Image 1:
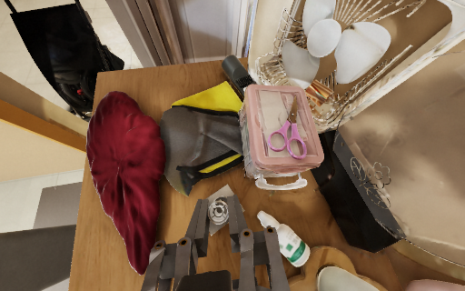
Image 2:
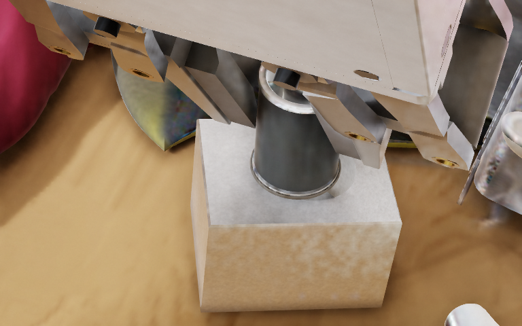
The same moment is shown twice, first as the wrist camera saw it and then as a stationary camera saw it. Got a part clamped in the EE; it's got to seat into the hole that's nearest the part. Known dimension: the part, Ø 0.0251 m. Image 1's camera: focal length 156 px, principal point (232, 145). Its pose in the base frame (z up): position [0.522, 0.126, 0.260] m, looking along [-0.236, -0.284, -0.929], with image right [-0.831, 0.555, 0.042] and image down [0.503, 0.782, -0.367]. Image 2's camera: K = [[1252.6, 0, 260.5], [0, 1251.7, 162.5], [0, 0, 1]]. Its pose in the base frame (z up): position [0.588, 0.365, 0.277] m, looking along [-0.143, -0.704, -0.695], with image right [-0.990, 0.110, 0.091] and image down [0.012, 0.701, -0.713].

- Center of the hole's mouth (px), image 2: (309, 166)
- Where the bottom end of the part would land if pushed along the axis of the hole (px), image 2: (294, 171)
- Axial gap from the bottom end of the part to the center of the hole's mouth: 3 mm
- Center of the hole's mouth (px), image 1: (221, 206)
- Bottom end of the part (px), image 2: (295, 165)
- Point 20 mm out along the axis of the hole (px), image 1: (221, 206)
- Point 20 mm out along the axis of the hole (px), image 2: (318, 113)

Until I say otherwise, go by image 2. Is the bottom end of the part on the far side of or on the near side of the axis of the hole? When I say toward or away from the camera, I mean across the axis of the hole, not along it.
Near side

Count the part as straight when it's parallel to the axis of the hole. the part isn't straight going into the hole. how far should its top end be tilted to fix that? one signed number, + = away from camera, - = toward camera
+3°

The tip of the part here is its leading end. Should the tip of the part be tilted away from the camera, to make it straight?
No

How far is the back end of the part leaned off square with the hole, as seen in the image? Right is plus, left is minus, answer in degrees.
-2°

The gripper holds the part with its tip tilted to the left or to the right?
The tip is tilted to the right.
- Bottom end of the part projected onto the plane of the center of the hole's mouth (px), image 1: (219, 209)
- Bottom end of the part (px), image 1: (219, 209)

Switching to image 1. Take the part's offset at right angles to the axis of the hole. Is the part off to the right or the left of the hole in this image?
The left
